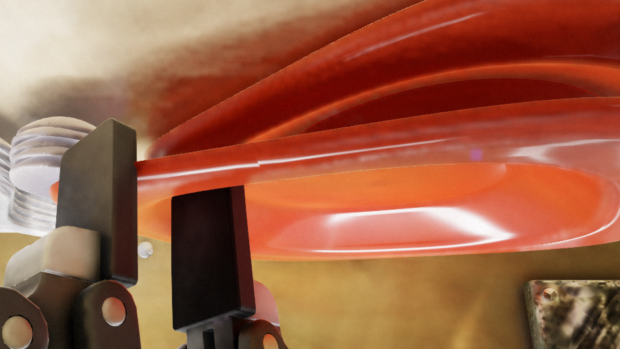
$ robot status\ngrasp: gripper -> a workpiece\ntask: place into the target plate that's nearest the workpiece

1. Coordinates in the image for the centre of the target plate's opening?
[446, 165]
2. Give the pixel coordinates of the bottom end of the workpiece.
[361, 176]
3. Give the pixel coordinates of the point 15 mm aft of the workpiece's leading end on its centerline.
[365, 225]
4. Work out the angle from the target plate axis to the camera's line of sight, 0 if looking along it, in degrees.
75°
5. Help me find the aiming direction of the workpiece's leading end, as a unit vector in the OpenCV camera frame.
[0.02, -0.94, 0.33]
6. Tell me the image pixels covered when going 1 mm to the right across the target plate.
3.5
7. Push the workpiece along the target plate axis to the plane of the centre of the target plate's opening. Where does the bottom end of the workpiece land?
[361, 164]
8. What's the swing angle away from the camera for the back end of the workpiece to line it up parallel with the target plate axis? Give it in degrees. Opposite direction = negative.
0
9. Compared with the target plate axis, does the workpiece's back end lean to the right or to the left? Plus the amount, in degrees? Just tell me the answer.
0°
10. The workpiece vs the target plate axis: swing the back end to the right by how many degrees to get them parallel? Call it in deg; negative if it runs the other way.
0
